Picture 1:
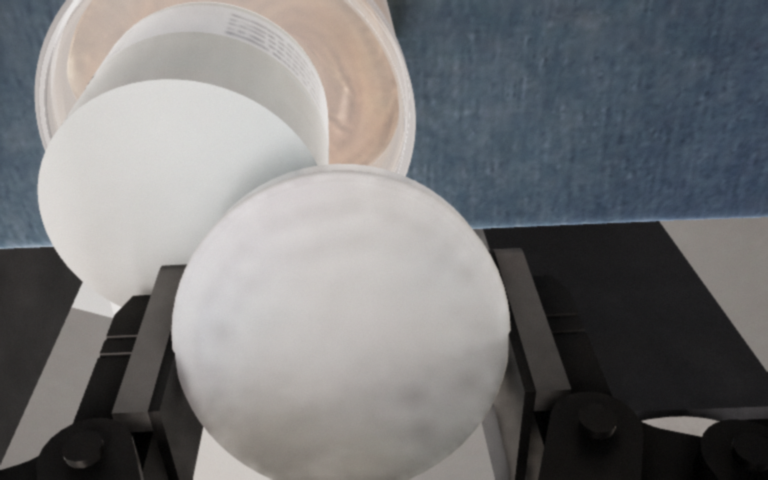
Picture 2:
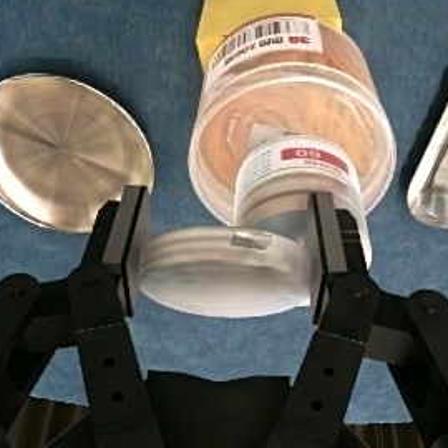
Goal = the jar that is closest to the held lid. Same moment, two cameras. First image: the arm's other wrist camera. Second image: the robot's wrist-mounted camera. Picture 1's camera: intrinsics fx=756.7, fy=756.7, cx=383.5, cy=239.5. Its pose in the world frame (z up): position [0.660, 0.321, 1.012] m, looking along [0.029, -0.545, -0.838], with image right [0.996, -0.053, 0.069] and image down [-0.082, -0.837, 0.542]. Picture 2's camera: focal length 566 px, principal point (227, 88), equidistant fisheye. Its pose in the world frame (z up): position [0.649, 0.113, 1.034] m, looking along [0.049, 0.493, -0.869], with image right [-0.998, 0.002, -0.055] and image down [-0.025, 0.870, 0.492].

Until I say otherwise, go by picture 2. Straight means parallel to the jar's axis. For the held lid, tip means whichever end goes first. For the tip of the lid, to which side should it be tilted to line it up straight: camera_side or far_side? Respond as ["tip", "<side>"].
["tip", "far_side"]
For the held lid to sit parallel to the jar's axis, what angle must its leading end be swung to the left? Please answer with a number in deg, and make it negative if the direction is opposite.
0
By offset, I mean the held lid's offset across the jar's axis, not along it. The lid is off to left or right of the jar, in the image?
Left
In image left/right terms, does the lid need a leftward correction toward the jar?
No
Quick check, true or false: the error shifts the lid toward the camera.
True
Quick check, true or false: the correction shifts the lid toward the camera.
False
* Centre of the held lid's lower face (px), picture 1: (343, 320)
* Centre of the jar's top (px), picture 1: (186, 214)
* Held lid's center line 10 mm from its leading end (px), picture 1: (342, 340)
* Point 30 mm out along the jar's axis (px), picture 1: (154, 327)
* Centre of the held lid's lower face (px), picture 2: (225, 261)
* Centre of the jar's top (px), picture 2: (301, 262)
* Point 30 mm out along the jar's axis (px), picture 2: (305, 332)
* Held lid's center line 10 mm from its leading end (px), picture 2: (224, 292)
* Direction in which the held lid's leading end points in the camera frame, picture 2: [0.05, -0.77, 0.64]
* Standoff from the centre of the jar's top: 14.0 mm
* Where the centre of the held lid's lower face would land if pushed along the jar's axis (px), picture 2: (228, 230)
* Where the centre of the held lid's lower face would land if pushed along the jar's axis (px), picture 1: (341, 271)
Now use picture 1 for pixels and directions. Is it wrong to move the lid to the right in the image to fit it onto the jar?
Yes
